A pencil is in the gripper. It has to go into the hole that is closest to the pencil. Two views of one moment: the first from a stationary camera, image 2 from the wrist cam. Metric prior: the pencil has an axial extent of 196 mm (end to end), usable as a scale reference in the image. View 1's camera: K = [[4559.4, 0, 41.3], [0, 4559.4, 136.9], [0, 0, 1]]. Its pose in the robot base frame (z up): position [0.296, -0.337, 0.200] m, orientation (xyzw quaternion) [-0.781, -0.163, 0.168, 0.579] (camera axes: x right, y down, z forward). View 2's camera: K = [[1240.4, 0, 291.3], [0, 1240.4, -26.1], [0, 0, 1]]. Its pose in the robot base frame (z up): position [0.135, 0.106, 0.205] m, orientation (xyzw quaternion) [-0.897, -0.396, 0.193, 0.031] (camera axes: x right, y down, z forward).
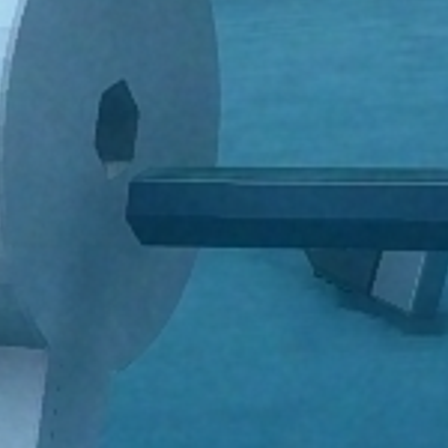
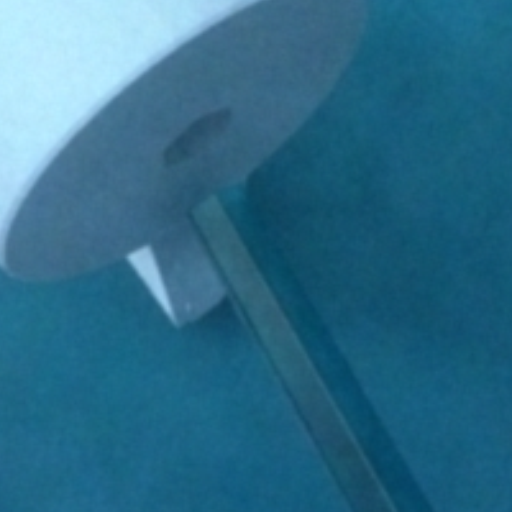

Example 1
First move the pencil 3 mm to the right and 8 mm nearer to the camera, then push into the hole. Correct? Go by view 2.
No. Swing the pencil's tail end 7.3° to the right and 3.3° further from the camera, pivoting on its leading end. Then make that move, and slide it straight in.
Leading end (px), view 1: [145, 205]
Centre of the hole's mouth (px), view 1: [116, 128]
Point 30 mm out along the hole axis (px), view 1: [382, 146]
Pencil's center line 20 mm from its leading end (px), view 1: [312, 208]
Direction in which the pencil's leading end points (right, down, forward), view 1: [-0.83, 0.00, 0.56]
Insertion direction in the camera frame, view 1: [-0.89, -0.06, 0.45]
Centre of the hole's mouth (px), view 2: [197, 137]
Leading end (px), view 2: [214, 202]
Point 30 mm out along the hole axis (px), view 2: [360, 345]
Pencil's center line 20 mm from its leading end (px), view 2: [297, 348]
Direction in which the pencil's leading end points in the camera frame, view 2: [-0.50, -0.75, 0.44]
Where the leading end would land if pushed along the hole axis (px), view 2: [189, 169]
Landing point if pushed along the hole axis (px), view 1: [100, 202]
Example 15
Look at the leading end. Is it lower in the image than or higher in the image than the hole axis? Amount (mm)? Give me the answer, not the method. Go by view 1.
8 mm lower
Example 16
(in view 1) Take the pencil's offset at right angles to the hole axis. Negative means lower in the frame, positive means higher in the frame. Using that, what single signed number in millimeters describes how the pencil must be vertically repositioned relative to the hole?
+8 mm
